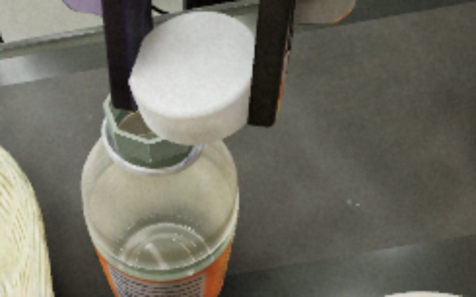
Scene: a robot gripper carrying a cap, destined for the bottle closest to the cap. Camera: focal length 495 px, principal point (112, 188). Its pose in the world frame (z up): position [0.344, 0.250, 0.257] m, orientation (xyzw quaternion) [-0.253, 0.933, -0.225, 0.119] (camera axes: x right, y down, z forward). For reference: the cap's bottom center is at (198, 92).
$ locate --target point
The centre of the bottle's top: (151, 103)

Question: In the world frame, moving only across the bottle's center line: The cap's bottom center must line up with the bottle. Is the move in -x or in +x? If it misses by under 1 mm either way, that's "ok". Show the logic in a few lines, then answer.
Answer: Move right ≈ -13.3 mm, along [-0.88, -0.48, 0.00]
Move away from the camera ≈ 0.8 mm, along [0.48, -0.88, 0.00]
x: -13.3 × -0.88 + 0.8 × 0.48 = 12.1 mm
=> +x

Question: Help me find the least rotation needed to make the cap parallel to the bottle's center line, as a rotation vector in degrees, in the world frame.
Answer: [8, -7, 0]

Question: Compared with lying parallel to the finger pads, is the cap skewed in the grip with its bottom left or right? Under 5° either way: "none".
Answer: none

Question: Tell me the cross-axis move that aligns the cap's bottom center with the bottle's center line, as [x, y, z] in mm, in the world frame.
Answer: [12.0, 5.6, 0.0]

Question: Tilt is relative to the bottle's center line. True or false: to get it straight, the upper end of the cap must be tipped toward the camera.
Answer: False

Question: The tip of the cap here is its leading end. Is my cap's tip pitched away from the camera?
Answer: Yes.

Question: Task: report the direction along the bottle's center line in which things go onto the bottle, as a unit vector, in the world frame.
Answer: [0.00, 0.00, -1.00]

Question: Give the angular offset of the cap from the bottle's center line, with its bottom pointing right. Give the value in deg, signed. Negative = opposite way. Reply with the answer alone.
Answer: 10
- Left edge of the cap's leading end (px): (139, 100)
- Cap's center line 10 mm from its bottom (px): (193, 70)
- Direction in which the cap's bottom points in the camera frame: [0.29, 0.41, 0.86]
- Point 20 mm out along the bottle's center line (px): (148, 54)
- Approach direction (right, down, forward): [0.11, 0.48, 0.87]
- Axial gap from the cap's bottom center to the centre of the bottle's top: 5.4 mm
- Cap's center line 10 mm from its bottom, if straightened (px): (200, 67)
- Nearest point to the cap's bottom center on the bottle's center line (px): (151, 91)
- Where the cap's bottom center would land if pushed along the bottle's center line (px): (197, 104)
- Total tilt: 11°
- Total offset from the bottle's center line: 13.3 mm
